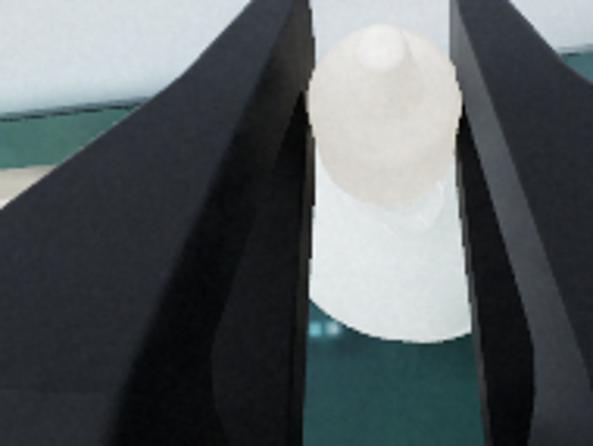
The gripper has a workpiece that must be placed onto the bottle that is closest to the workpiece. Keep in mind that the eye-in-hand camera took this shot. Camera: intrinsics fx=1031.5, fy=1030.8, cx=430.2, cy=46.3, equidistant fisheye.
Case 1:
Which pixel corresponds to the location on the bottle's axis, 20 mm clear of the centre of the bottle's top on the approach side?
(371, 148)
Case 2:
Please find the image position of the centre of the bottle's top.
(390, 177)
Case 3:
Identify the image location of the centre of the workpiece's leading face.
(386, 137)
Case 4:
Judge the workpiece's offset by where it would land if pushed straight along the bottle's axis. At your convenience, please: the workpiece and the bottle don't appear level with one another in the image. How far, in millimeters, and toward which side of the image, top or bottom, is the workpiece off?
Toward the top, 0.9 mm
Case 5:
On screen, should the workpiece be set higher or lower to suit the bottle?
lower
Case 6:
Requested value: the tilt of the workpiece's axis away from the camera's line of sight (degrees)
14.0
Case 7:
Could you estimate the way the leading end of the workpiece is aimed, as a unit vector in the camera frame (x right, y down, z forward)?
[0.00, 0.32, 0.95]
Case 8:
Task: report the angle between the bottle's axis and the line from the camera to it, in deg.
12.4
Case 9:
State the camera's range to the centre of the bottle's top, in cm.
14.8 cm
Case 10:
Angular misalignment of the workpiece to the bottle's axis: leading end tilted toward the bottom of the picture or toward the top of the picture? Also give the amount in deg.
1.2° down
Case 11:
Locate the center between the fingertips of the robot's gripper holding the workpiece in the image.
(380, 7)
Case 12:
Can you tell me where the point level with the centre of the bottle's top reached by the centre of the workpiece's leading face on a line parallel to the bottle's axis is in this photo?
(405, 171)
